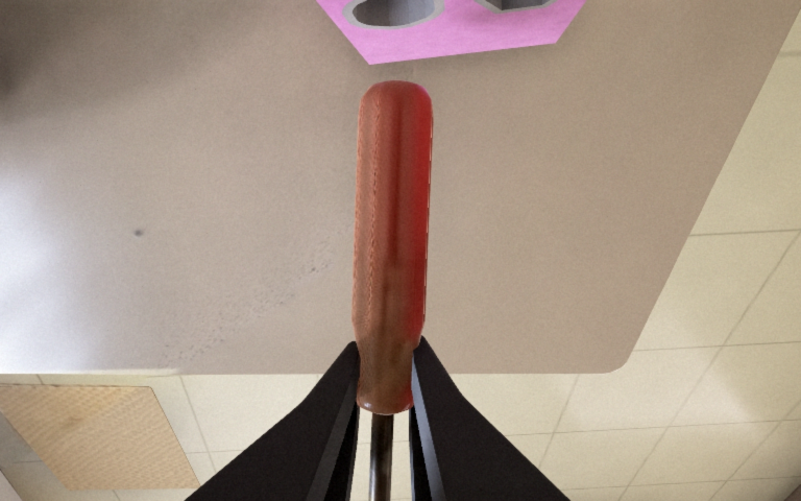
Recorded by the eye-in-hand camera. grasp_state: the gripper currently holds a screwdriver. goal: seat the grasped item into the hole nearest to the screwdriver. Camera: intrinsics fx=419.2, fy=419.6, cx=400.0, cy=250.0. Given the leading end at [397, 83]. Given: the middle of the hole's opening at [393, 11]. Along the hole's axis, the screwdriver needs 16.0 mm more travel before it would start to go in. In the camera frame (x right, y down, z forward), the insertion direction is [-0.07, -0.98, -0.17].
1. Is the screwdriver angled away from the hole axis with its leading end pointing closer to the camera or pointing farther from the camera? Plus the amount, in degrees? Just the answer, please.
Farther, 8°

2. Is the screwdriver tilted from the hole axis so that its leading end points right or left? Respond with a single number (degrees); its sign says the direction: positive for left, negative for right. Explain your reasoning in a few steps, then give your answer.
Leading end at [397, 83]
50 mm back along its center line: [389, 292]
If it were straight, that would be at [411, 286]
The difference has a component of 21.7 px left
At about 3.99 px/mm, that's 21.7 / 3.99 = 5.4 mm
Its tail end leans asin(5.4 / 50) = 6° that way, so its leading end points right
=> -6

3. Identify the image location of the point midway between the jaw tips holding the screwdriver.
[386, 355]

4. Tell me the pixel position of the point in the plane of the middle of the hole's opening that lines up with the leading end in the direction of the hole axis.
[392, 11]
